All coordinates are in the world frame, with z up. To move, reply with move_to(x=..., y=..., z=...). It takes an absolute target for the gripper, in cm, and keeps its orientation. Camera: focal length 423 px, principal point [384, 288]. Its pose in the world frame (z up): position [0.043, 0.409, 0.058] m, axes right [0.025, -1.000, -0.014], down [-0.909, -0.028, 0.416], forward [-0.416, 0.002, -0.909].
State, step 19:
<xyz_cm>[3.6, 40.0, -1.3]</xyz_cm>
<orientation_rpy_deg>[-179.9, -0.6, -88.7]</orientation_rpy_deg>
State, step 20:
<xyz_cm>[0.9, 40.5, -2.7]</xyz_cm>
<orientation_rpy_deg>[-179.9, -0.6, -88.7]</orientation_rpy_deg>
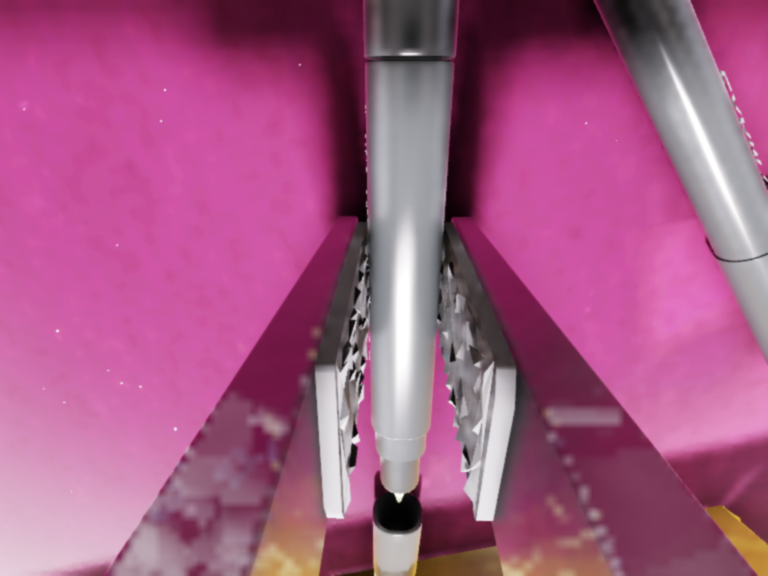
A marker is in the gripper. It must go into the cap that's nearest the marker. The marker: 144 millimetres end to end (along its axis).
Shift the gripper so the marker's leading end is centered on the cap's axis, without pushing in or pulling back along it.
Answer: move_to(x=0.9, y=40.5, z=-2.5)
